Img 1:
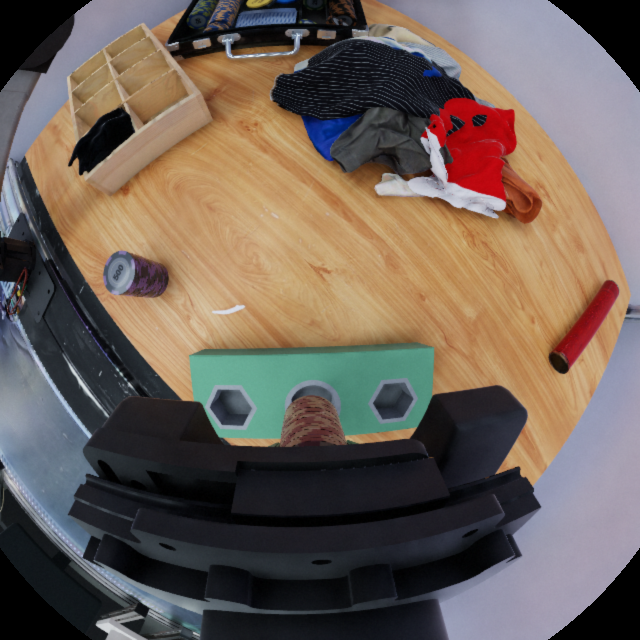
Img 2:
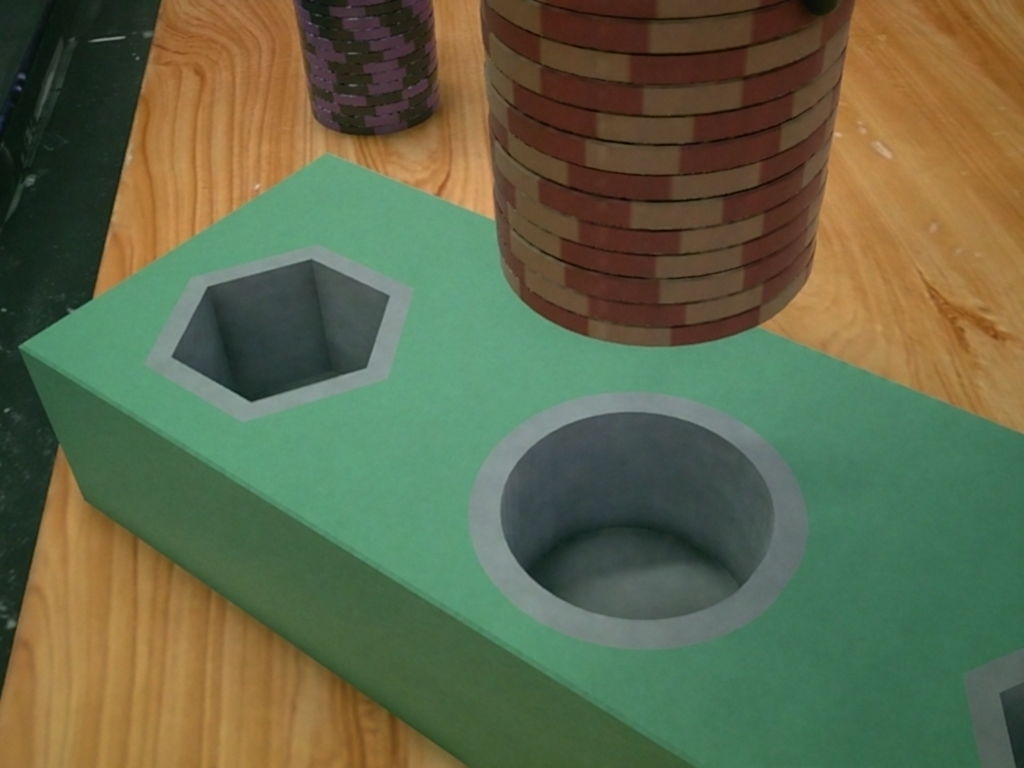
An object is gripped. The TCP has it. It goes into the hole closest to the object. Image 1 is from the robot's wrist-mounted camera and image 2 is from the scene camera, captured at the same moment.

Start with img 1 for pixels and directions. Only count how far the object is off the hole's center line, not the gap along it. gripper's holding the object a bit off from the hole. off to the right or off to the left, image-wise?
to the left

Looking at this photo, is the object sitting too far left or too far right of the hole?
It's sitting too far left.

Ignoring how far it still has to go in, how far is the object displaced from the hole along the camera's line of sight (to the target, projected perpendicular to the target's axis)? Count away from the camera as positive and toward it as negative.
-6 mm

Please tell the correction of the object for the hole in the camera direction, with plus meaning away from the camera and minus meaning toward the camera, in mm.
+6 mm
